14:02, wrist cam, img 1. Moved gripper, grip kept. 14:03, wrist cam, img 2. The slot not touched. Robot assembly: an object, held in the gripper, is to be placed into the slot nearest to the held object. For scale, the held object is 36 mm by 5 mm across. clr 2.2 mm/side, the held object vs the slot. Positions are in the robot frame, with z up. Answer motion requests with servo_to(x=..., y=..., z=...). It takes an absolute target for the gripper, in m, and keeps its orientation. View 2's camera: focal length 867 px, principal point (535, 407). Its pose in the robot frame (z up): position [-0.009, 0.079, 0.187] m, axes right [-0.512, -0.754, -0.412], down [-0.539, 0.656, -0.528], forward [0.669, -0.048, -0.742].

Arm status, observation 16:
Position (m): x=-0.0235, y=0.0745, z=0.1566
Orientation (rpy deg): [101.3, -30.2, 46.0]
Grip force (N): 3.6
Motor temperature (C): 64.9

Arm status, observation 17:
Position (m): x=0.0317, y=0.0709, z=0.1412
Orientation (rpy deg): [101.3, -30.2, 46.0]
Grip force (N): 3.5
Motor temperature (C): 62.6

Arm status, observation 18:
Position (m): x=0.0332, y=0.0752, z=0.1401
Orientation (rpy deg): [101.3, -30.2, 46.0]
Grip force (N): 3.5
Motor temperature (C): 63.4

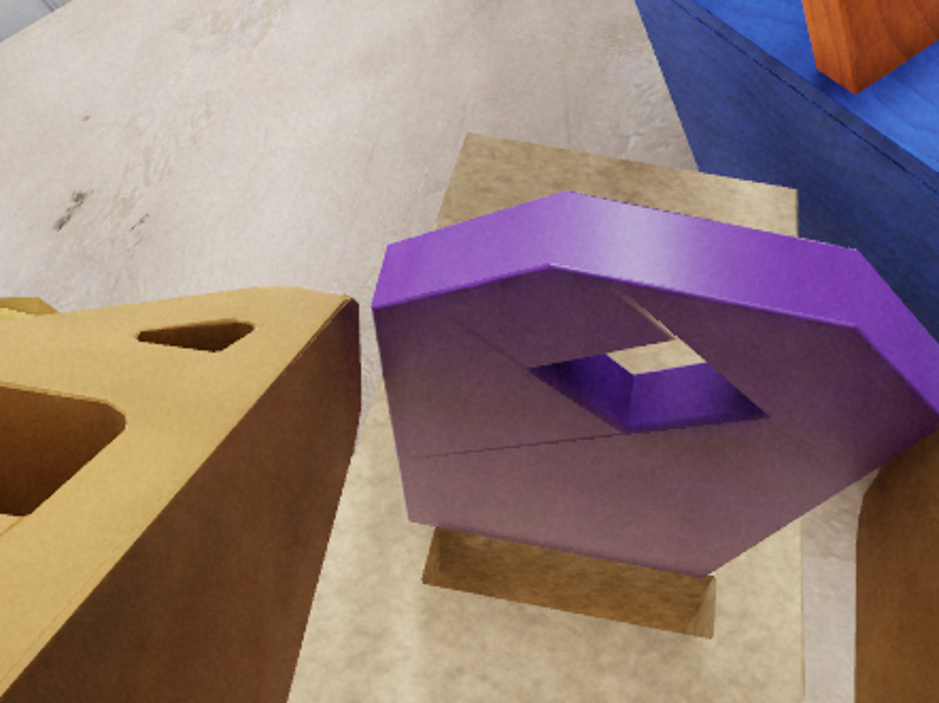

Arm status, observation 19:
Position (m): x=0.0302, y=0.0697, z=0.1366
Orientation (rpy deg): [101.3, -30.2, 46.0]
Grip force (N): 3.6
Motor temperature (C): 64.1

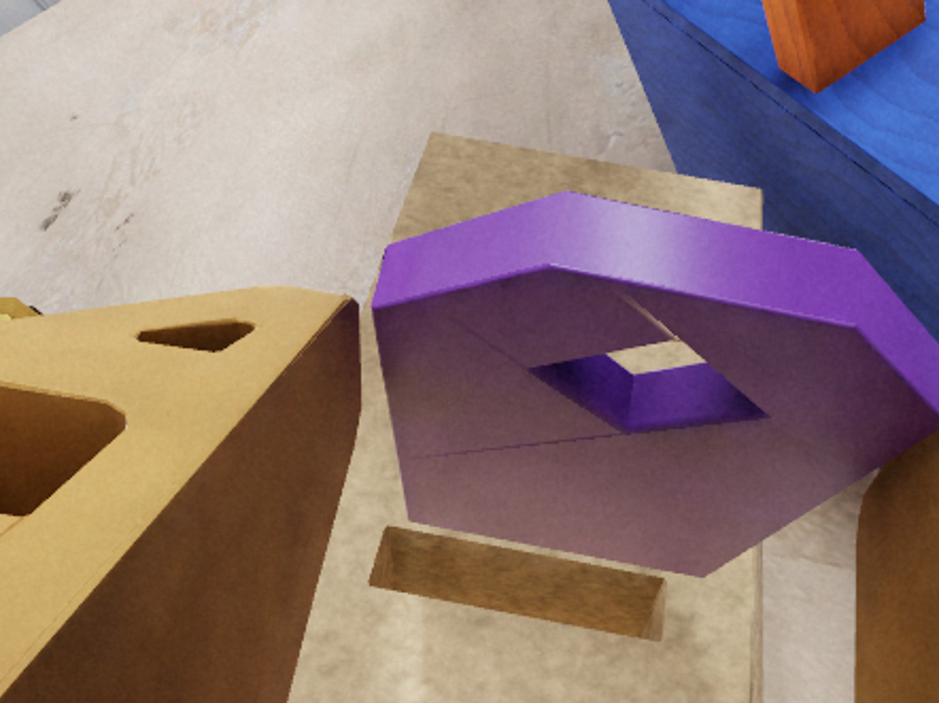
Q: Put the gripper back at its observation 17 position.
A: servo_to(x=0.0317, y=0.0709, z=0.1412)
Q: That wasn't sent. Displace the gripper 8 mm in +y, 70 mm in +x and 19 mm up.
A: servo_to(x=0.1002, y=0.0777, z=0.1556)
